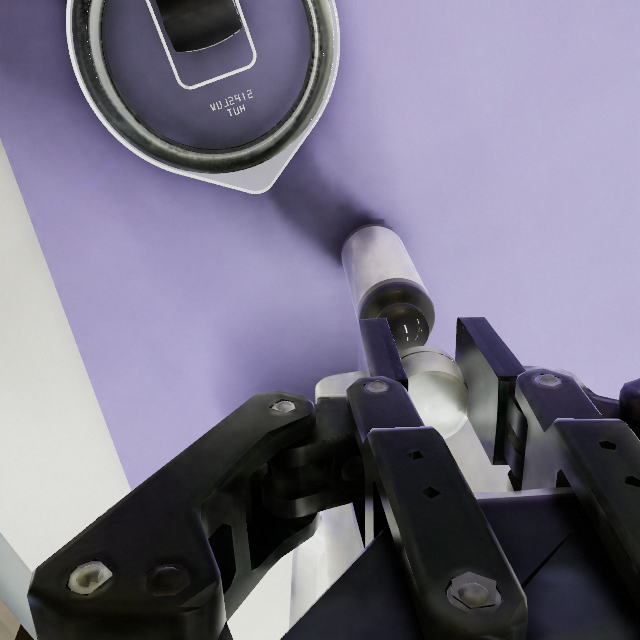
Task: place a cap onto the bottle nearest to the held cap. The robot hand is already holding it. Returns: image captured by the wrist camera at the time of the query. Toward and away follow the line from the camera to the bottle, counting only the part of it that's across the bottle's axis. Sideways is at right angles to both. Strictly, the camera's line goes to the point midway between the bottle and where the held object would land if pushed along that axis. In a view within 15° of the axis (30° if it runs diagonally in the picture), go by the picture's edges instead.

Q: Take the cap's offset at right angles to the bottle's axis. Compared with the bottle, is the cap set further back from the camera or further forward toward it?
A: Further back
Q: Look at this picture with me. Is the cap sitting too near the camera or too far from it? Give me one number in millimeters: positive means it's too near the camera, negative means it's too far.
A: -1.7 mm
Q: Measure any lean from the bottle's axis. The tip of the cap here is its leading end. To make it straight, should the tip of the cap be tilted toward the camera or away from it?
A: The tip should be tilted 4° toward the camera.
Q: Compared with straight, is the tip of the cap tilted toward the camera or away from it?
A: The tip is tilted 4° away from the camera.
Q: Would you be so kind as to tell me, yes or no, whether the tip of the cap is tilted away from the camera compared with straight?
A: Yes
